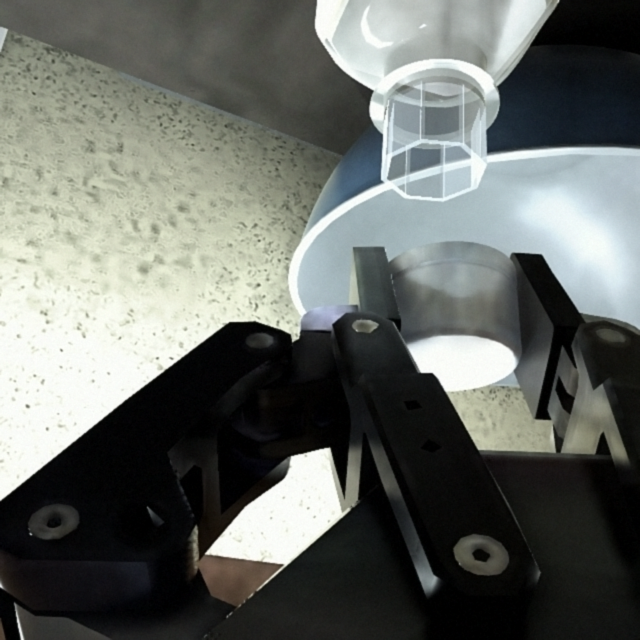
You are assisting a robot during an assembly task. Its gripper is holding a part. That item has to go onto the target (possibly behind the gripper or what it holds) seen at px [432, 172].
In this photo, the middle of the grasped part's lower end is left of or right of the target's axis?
Right
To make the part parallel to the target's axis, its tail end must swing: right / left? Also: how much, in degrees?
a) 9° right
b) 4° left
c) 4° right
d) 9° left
b
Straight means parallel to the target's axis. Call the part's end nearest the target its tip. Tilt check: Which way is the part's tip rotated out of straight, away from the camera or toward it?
The tip is rotated 5° away from the camera.
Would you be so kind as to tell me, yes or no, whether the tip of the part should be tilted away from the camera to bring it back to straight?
No
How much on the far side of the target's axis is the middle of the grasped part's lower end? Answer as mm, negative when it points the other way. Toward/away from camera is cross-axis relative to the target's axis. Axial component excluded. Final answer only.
-0.1
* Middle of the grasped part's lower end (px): (445, 280)
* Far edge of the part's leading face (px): (445, 314)
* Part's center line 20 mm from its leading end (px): (451, 357)
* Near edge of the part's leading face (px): (446, 239)
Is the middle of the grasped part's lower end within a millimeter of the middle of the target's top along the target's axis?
No
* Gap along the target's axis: 30.2 mm
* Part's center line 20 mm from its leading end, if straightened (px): (444, 361)
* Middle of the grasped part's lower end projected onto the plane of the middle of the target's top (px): (446, 172)
